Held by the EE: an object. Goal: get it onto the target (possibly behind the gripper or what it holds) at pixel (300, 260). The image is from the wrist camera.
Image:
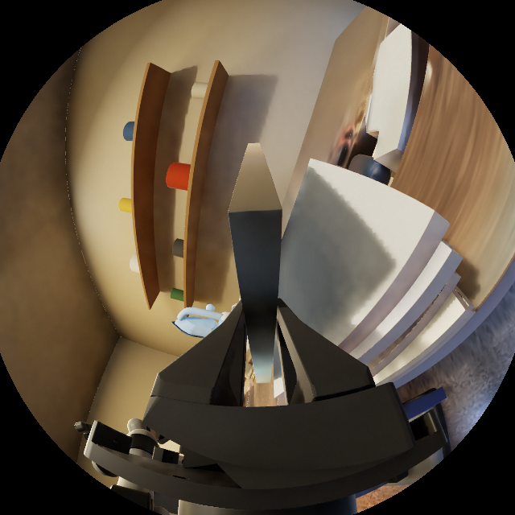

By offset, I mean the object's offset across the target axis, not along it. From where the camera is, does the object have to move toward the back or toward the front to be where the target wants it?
front
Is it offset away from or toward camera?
Away
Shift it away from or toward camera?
Toward
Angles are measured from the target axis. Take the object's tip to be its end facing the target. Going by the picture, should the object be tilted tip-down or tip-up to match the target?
tip-down
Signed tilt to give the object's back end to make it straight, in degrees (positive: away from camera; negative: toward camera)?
-7°
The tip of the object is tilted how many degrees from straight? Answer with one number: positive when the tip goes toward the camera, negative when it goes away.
+7°
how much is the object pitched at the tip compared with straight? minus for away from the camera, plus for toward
+7°
